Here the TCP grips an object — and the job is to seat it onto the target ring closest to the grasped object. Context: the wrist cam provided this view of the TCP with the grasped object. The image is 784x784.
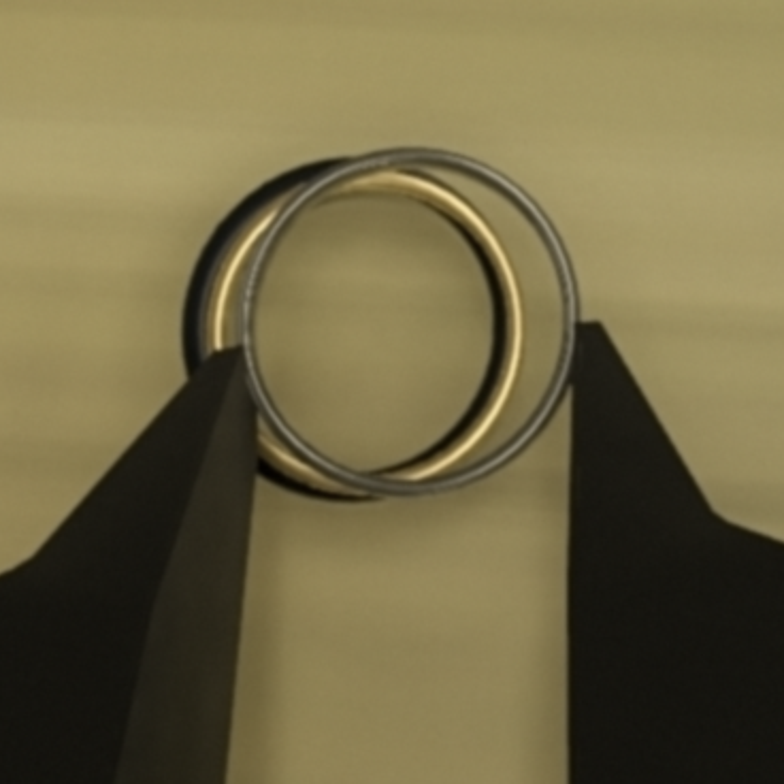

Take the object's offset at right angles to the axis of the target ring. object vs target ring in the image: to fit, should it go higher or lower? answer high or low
high
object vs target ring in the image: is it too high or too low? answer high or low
low
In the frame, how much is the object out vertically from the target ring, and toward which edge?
1.0 mm, toward the bottom edge
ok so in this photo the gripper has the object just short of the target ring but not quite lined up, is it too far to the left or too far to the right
too far to the right
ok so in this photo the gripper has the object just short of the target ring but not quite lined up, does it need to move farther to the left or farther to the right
farther to the left
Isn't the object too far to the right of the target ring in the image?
Yes
